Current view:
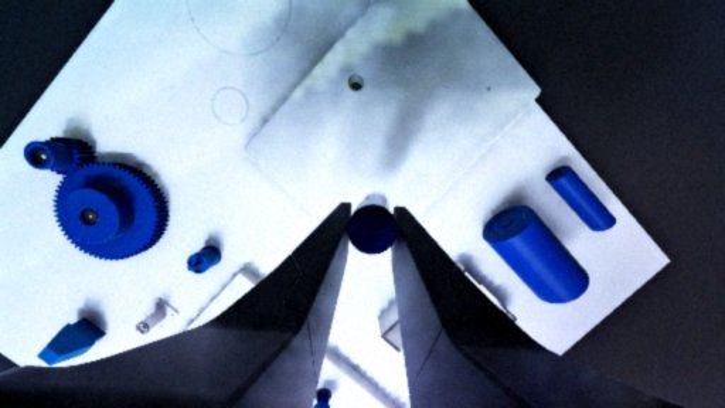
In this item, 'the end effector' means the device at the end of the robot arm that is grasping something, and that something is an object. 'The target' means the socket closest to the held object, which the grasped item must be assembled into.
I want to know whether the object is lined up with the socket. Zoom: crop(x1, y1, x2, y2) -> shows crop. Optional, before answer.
crop(290, 140, 440, 290)
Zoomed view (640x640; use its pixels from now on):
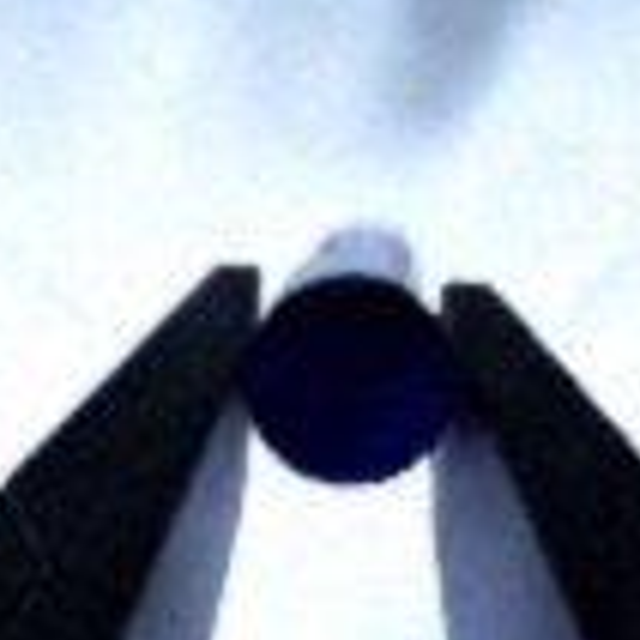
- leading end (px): [340, 315]
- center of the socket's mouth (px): [366, 277]
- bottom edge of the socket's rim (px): [365, 333]
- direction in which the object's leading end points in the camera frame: [0.02, -0.05, 1.00]

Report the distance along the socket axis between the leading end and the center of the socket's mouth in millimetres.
Can't tell exactly when looking along the axis: probably 25 to 41 mm. A side view would settle it.
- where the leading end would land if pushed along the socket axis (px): [328, 279]

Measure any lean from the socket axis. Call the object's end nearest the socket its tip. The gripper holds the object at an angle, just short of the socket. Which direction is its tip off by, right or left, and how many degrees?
Right, 3 degrees

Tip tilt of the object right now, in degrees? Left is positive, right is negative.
-3°

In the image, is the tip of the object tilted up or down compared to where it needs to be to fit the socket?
down

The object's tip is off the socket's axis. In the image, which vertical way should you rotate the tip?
Up

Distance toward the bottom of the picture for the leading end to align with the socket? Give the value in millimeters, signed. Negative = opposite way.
-0.3
